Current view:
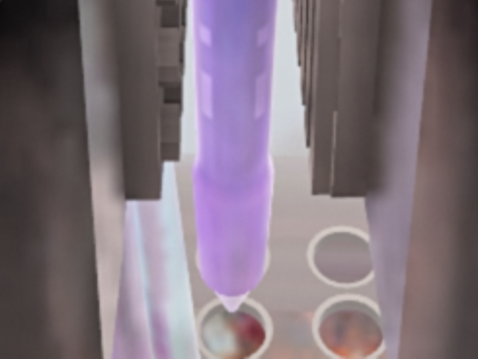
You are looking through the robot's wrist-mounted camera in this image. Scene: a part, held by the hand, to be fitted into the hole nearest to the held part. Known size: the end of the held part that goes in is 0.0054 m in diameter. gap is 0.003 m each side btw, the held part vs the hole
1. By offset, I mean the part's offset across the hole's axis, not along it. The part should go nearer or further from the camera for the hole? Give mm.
Further, 3 mm.

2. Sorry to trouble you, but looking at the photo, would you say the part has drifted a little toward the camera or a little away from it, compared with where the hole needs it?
toward

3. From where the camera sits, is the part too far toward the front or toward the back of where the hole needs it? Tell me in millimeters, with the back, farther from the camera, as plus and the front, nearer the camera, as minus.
-3 mm

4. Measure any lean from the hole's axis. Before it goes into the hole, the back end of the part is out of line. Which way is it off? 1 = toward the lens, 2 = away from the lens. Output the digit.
1

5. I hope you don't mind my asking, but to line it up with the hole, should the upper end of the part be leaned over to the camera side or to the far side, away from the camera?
Far side

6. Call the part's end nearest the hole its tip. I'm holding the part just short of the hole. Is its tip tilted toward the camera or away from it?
Away from the camera.
